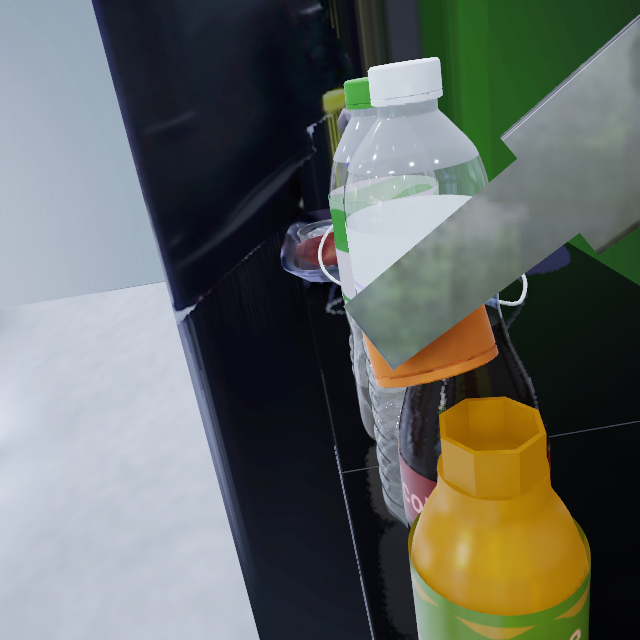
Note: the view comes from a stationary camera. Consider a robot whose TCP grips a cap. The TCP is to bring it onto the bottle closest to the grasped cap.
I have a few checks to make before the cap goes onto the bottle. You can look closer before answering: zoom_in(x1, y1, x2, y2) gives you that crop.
zoom_in(260, 270, 560, 570)
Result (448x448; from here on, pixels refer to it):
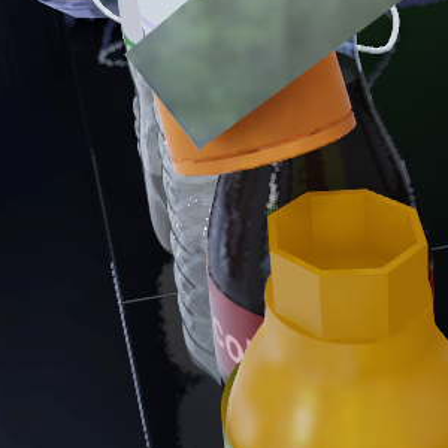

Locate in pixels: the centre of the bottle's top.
(343, 229)

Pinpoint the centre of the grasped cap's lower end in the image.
(264, 148)

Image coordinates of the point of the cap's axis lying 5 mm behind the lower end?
(256, 121)

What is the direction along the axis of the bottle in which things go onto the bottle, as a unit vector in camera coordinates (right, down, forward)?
[0.15, 0.91, 0.39]

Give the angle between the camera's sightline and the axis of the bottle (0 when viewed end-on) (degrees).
56

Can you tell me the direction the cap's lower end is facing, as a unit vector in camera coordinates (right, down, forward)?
[0.28, 0.96, 0.04]

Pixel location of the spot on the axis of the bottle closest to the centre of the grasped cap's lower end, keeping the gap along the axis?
(341, 171)

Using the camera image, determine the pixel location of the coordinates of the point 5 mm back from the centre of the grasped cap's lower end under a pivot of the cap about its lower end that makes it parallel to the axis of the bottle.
(262, 123)

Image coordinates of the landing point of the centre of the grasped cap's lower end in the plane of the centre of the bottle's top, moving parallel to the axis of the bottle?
(268, 203)

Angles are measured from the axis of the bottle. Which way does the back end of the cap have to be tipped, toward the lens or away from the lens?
Toward the lens

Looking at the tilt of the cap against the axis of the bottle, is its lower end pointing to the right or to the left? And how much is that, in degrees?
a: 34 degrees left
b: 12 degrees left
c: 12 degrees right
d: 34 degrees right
c

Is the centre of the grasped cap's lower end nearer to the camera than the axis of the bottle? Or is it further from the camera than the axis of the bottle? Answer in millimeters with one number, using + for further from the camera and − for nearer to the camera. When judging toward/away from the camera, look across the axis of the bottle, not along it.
8.8

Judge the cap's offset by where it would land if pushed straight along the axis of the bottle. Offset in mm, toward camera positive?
-8.8 mm
